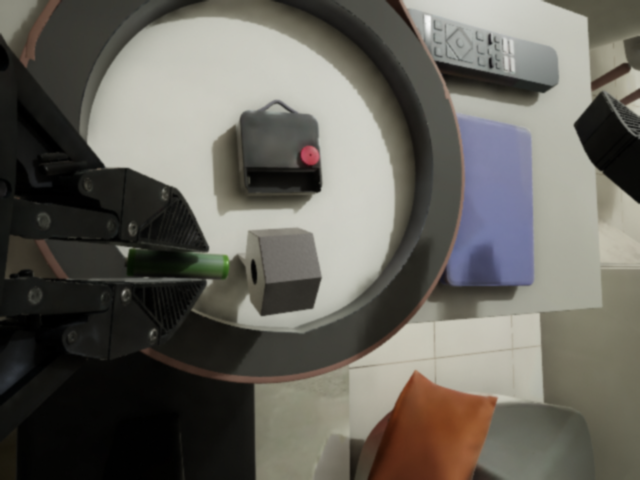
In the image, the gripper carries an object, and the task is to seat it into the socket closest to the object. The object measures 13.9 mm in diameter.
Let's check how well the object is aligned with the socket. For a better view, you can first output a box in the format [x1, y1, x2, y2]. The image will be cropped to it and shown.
[110, 140, 310, 340]
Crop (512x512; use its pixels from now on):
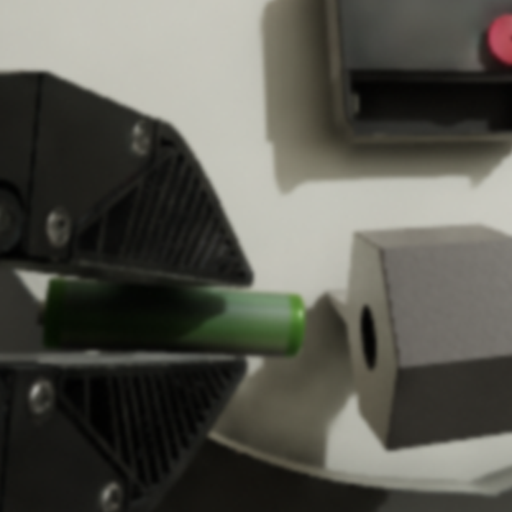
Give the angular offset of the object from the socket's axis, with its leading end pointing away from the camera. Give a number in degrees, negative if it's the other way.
4
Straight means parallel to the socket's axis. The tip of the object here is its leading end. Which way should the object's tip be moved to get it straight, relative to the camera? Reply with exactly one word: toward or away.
toward
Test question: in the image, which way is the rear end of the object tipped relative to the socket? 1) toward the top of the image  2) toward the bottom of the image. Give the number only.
1
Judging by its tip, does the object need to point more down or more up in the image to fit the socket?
up
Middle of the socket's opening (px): x=368, y=337
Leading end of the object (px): x=299, y=326
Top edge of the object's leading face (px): x=301, y=293
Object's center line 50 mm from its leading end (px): x=39, y=312
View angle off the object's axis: 78 deg
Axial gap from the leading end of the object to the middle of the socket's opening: 14.7 mm
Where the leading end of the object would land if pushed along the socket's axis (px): x=367, y=319
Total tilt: 9 deg
